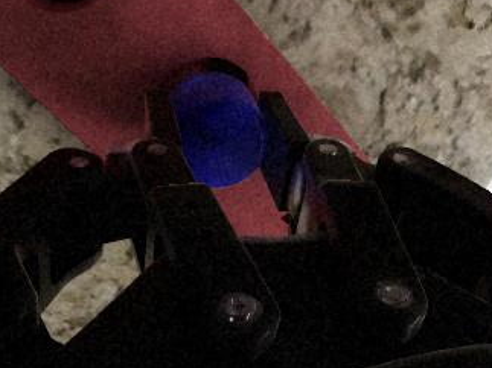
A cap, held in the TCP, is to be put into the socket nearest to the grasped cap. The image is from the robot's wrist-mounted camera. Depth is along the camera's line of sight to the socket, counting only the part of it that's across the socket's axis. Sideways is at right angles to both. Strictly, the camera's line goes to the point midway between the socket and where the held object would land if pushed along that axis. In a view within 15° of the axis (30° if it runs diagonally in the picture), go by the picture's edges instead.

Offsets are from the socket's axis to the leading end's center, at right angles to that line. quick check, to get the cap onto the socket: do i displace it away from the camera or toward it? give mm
toward the camera, 1.8 mm
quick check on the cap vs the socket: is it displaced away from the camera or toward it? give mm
away from the camera, 1.8 mm
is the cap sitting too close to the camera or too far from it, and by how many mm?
too far from the camera, 1.8 mm
